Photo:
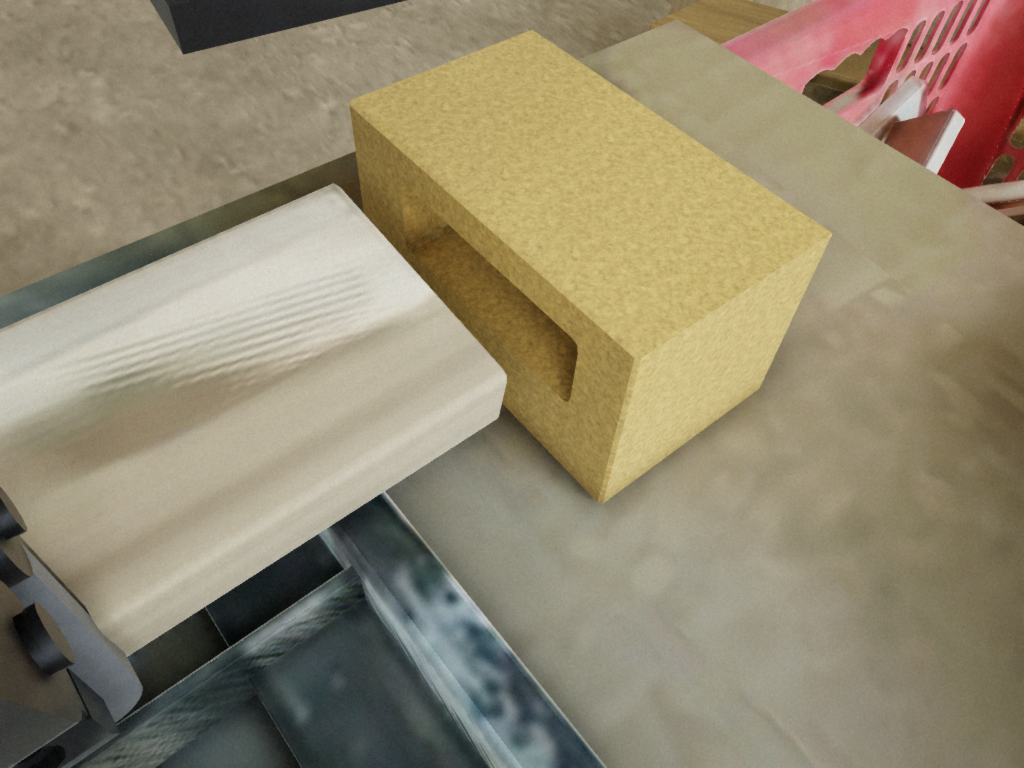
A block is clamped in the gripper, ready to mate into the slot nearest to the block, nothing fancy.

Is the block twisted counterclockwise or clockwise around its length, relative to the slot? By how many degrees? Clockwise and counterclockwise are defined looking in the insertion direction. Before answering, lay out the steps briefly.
Across its leading end, its midline runs from x=336, y=208 to x=504, y=399
Matched to the slot, that would run from x=338, y=221 to x=506, y=388
So it's rolled about 7° clockwise
=> 7° clockwise
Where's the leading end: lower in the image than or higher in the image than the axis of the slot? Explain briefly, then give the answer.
Leading end at x=415, y=298, slot at x=481, y=289
Gap along the axis ≈ 13.6 mm
Pushed straight in, it lands at x=481, y=263
Its miss has a component of 23.1 px up in the image
Scale that way ≈ 5.8 px/mm
Offset = 23.1 / 5.8 = 4.0 mm
=> Higher
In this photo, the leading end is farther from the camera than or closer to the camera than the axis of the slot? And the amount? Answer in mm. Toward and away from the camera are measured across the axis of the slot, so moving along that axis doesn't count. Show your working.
Leading end at x=415, y=298, slot at x=481, y=289
Gap along the axis ≈ 13.6 mm
Pushed straight in, it lands at x=481, y=263
Its miss has a component of 11.7 px closer to the camera
Scale that way ≈ 2.53 px/mm
Offset = 11.7 / 2.53 = 4.6 mm
=> 4.6 mm closer
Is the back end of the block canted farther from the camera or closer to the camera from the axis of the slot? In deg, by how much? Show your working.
If it were straight, the block would be seen about 69° from end-on
It's seen about 68° from end-on
Its back end leans 69 - 68 = 1° closer to the camera, so its leading end points farther from the camera
=> 1° closer
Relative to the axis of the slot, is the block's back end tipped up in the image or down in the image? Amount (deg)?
0°
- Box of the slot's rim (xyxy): [400, 180, 579, 406]
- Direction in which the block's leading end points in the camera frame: [0.77, -0.48, 0.42]
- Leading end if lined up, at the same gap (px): x=418, y=323
